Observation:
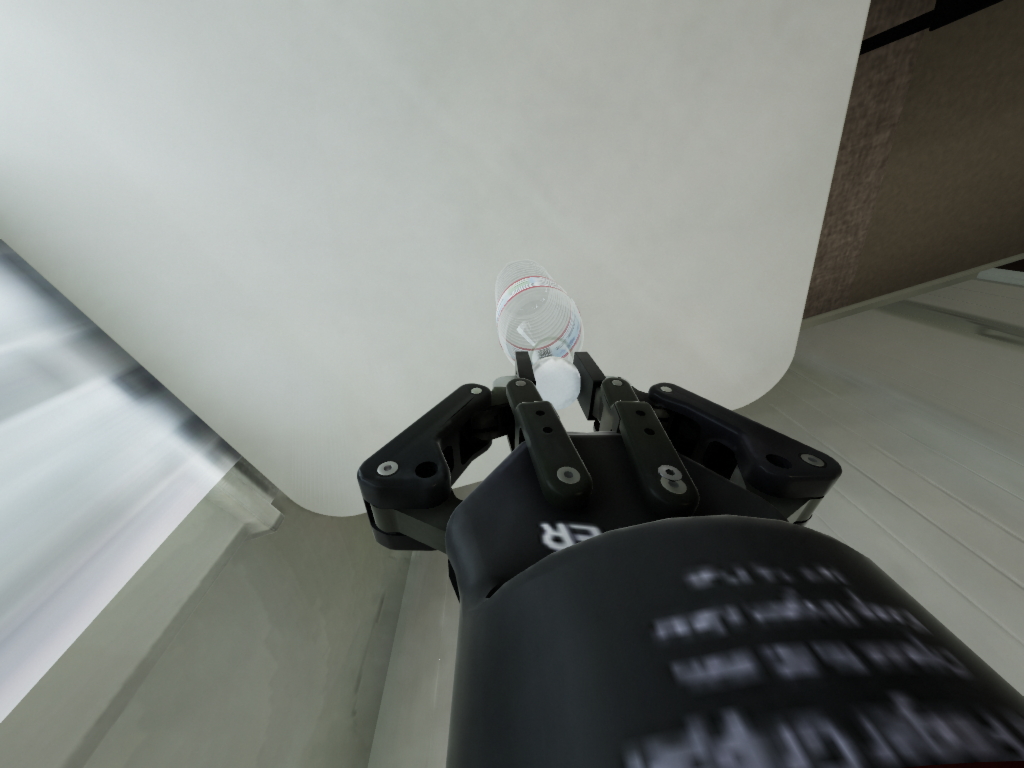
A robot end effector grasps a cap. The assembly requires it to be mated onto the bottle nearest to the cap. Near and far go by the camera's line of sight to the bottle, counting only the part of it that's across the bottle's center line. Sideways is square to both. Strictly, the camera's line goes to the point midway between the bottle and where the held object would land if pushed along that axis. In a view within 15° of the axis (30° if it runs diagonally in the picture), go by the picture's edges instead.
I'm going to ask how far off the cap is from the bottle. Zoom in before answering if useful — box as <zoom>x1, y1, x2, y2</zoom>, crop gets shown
<zoom>480, 330, 600, 450</zoom>
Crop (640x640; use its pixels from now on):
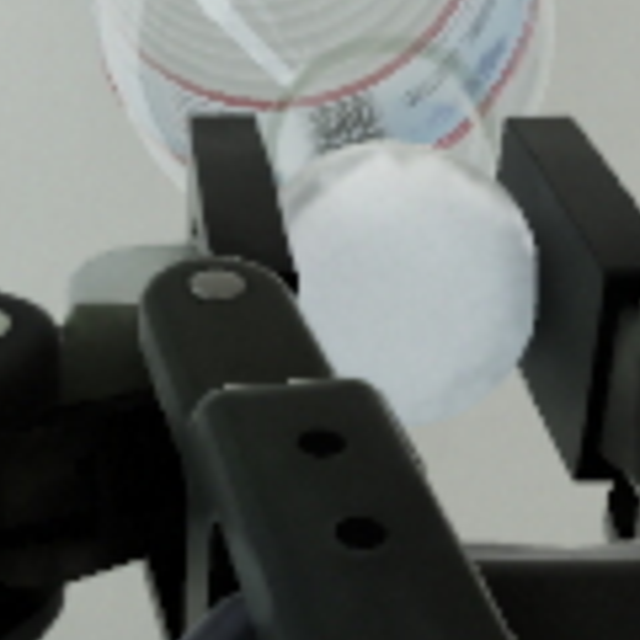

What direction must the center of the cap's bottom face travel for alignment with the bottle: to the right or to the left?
right

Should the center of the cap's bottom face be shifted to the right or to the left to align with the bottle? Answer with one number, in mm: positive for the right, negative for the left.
5

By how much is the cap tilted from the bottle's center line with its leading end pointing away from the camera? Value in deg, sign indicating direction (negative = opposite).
25

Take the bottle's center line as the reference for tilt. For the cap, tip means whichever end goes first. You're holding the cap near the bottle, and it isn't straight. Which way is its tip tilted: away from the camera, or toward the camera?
away
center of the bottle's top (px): (396, 188)
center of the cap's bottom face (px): (381, 280)
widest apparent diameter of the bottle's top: 205 px
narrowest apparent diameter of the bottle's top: 172 px
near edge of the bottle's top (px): (364, 103)
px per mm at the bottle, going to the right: 9.1
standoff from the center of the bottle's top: 17 mm
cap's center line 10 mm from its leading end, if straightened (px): (400, 332)
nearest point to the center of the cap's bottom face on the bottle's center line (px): (428, 265)
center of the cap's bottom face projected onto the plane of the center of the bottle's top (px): (353, 201)
